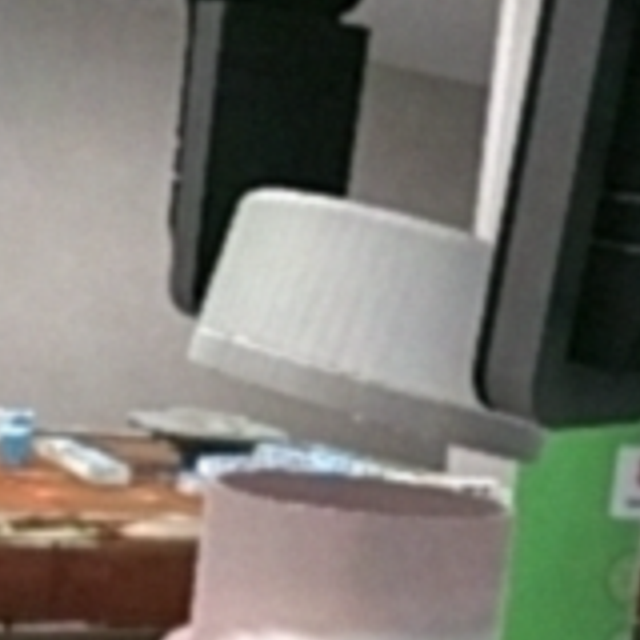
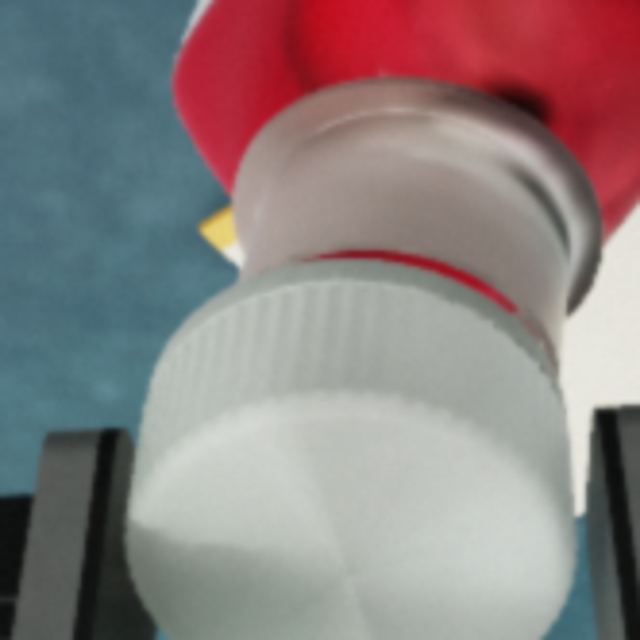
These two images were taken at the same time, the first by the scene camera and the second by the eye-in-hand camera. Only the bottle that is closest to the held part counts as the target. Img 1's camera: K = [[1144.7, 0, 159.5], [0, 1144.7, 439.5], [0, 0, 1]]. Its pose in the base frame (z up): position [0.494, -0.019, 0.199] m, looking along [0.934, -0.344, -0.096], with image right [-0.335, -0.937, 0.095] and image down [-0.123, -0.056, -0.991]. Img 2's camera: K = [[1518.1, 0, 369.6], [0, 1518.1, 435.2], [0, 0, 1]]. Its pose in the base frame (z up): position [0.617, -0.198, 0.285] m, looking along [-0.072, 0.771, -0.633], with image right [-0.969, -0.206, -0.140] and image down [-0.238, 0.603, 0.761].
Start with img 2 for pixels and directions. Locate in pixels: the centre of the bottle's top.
[390, 369]
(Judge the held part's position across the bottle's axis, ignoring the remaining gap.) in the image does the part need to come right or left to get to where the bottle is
right
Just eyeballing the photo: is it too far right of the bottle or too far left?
It's too far left.
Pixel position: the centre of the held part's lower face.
[357, 430]
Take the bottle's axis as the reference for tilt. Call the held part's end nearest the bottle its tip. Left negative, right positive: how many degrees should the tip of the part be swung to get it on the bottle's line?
6°
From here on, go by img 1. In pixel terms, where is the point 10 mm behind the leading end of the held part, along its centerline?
[386, 324]
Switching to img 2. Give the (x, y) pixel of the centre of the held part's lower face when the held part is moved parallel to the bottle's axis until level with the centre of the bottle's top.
[370, 363]
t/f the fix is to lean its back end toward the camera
false
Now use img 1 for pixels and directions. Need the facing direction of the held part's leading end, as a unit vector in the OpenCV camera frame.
[-0.29, 0.95, 0.12]
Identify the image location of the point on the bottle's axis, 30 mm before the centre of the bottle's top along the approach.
[389, 219]
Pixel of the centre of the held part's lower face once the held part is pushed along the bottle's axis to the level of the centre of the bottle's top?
[350, 487]
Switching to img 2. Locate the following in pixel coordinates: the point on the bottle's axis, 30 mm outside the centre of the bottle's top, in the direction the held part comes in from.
[345, 617]
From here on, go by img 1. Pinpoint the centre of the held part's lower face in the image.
[359, 409]
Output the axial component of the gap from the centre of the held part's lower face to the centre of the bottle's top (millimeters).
8.9
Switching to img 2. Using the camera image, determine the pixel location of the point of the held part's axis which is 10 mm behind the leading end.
[354, 501]
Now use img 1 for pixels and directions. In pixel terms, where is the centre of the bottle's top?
[359, 490]
